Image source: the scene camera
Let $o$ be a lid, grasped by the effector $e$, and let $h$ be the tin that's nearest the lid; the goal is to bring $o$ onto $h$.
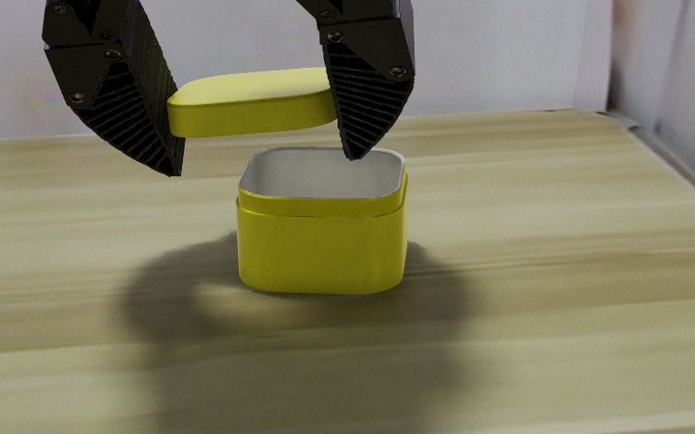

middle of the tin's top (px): (323, 171)
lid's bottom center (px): (260, 116)
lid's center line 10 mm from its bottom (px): (256, 87)
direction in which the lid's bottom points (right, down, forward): [0.10, 0.96, 0.26]
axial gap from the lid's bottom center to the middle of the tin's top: 15.8 mm
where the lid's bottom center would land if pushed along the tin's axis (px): (261, 161)
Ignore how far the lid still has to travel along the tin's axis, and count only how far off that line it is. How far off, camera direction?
11.2 mm too far from the camera.
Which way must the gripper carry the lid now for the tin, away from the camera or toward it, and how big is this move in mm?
Toward the camera, 11.2 mm.
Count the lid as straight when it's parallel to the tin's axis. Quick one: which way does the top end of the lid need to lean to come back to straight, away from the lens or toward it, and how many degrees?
Toward the lens, 6°
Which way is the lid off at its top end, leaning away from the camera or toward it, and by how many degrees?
Away from the camera, 6°
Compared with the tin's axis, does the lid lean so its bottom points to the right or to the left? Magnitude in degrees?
5 degrees right
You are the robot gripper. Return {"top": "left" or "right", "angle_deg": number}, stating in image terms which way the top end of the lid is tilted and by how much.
{"top": "left", "angle_deg": 5}
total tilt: 8 degrees
